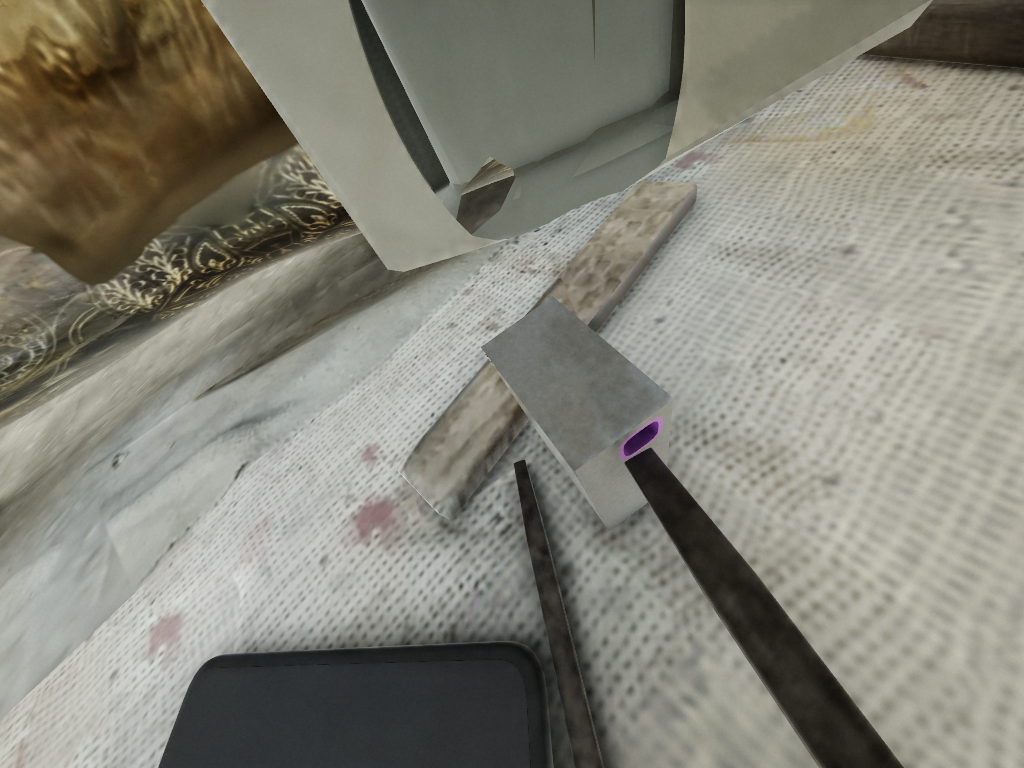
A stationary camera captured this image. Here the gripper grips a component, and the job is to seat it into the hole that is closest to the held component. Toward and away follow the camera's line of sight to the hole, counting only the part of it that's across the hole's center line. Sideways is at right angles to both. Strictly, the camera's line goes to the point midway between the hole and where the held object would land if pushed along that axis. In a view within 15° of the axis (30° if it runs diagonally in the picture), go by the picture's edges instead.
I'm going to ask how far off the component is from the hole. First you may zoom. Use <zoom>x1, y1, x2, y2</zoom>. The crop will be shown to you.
<zoom>530, 320, 800, 590</zoom>
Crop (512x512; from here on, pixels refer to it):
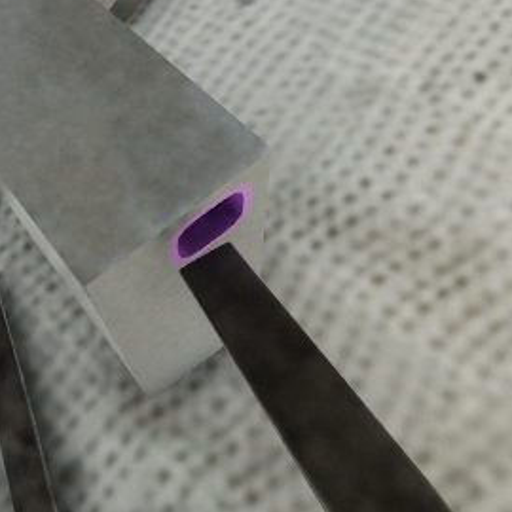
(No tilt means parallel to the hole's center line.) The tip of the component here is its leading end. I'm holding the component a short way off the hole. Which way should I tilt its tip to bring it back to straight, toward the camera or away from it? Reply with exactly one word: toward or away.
away
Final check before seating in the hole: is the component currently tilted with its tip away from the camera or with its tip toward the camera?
It is tilted with its tip 5.2° toward the camera.
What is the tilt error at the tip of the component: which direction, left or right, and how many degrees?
Right, 8.0°
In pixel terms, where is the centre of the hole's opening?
[210, 226]
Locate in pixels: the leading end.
[204, 256]
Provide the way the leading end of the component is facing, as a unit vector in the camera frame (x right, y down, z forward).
[-0.42, -0.75, 0.52]
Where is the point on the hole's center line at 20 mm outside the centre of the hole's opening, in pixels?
[355, 373]
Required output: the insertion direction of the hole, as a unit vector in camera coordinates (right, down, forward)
[-0.48, -0.63, 0.62]
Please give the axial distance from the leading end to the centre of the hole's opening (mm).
2.7
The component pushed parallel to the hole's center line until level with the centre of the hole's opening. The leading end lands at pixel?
[188, 239]
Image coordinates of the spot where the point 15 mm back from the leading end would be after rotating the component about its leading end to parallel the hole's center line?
[310, 370]
